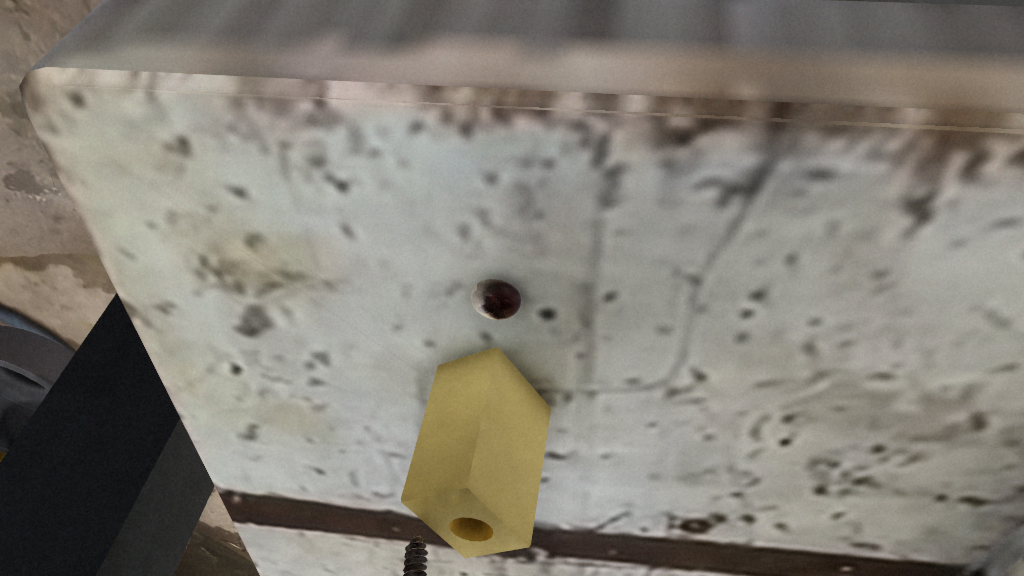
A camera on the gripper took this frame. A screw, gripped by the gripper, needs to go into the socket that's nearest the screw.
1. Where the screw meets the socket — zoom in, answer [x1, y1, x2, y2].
[310, 356, 530, 576]
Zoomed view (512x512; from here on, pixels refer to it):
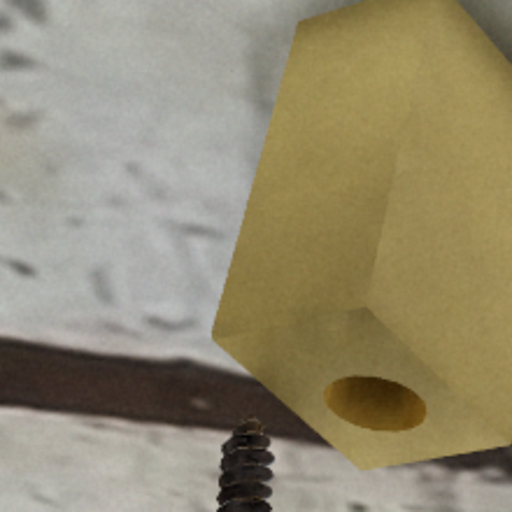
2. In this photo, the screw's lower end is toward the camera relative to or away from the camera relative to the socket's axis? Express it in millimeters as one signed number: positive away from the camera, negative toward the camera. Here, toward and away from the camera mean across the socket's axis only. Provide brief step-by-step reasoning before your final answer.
Leading end at [248, 418], socket at [375, 404]
Gap along the axis ≈ 0.4 mm
Pushed straight in, it lands at [249, 413]
Its miss has a component of 36.8 px away from the camera
Scale that way ≈ 6.19 px/mm
Offset = 36.8 / 6.19 = 5.9 mm
Answer: 5.9
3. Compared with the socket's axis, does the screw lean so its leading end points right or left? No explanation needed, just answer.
Left
